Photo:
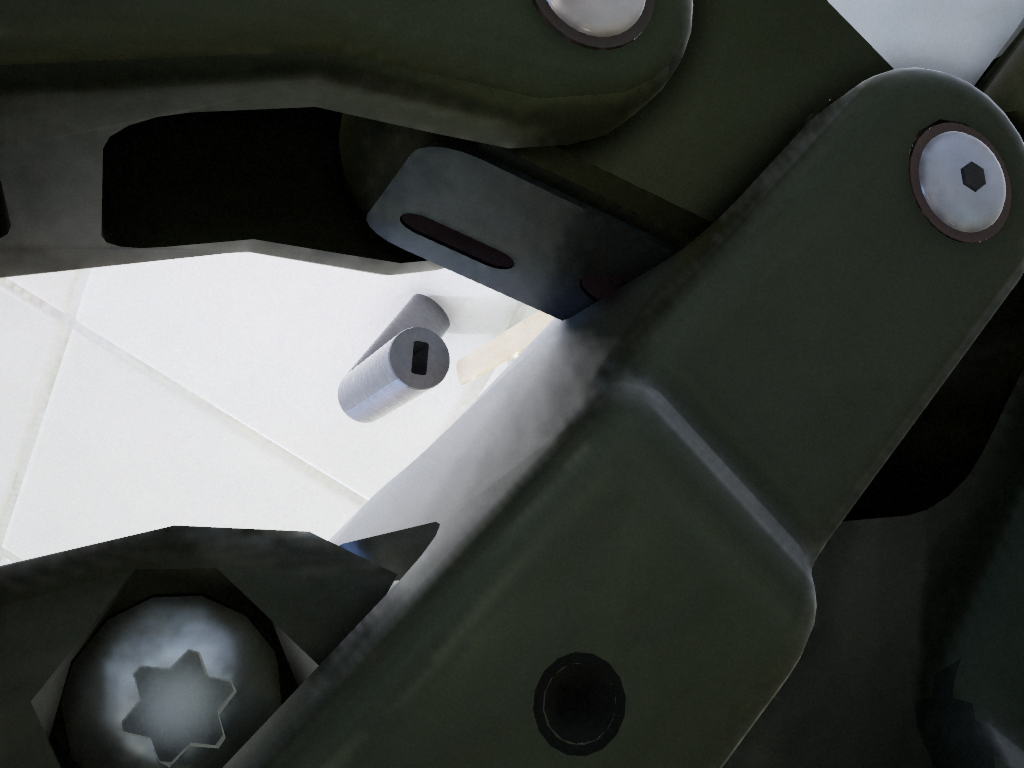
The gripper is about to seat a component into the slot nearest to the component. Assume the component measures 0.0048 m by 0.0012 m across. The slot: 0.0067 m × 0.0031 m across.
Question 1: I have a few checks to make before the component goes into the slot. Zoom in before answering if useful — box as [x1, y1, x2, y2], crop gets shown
[380, 310, 540, 470]
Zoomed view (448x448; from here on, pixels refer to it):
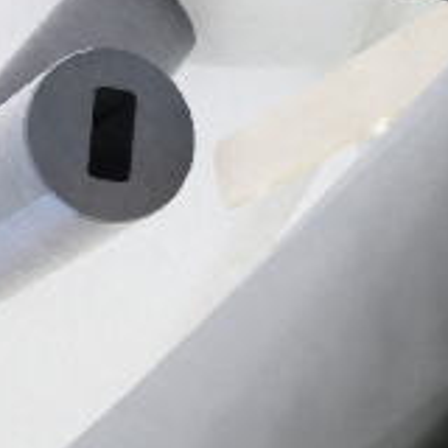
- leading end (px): (224, 177)
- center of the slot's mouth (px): (112, 134)
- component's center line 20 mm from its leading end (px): (319, 120)
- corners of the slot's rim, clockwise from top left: (95, 84), (137, 92), (129, 184), (86, 177)
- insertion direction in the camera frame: [-0.39, 0.20, 0.90]
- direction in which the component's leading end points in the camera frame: [-0.35, 0.17, 0.92]
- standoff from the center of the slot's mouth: 2.5 mm
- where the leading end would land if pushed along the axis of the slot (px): (211, 184)
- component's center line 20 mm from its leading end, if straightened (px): (334, 112)
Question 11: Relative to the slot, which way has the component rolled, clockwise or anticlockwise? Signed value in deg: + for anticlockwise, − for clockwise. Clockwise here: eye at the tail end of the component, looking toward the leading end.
12.5
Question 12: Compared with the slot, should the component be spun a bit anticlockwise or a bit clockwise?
clockwise
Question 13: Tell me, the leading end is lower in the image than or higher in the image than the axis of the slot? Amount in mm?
2.9 mm lower
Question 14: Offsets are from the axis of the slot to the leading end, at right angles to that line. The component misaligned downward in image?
Yes
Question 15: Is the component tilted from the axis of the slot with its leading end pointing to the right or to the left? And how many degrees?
2.9 deg right
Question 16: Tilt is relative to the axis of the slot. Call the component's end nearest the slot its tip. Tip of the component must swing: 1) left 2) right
1
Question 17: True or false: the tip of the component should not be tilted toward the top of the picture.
True
